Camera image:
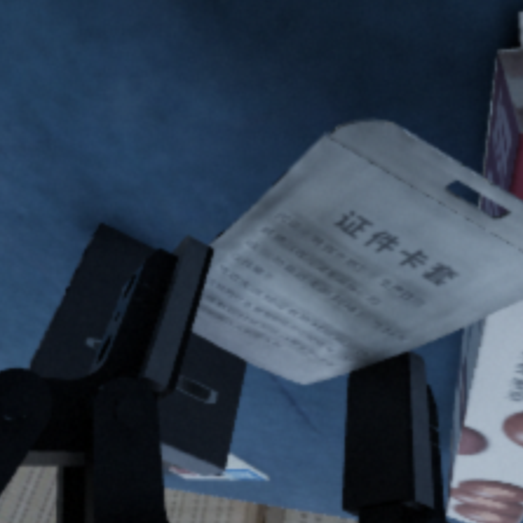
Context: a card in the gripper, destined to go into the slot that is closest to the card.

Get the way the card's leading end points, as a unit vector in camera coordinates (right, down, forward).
[-0.42, 0.51, 0.76]
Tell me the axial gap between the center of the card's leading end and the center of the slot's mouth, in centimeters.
8.77 cm
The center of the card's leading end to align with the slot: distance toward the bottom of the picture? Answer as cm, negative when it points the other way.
-1.83
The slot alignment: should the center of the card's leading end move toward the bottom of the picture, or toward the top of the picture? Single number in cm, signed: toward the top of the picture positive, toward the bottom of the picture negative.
1.83
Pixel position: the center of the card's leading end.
[228, 349]
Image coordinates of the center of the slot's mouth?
[153, 370]
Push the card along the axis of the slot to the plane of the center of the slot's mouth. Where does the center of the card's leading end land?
[134, 410]
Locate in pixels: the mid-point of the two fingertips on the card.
[287, 320]
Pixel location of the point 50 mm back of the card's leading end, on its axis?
[326, 288]
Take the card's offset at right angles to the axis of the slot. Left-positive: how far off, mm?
7.8 mm
